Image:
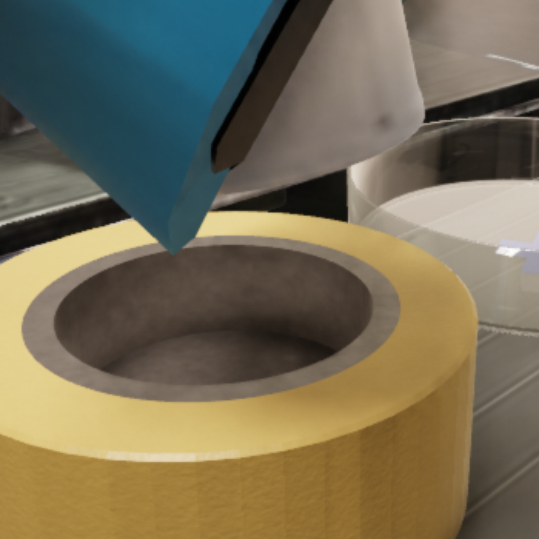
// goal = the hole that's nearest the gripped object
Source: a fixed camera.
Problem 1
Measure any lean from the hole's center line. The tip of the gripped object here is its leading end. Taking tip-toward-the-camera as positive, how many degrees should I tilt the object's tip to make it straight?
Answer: -3.2 degrees
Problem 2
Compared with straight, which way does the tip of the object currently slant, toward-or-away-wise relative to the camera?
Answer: Toward the camera
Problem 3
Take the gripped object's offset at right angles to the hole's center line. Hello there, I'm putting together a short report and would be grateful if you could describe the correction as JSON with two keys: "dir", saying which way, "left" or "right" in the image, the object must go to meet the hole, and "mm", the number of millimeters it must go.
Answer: {"dir": "left", "mm": 6.8}
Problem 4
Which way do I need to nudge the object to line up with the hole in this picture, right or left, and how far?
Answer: Left, 6.8 mm
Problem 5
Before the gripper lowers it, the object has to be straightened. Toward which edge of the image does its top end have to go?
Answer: Right
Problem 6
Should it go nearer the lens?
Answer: No
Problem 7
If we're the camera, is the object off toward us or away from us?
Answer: toward us
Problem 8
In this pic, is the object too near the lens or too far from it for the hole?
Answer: Too near
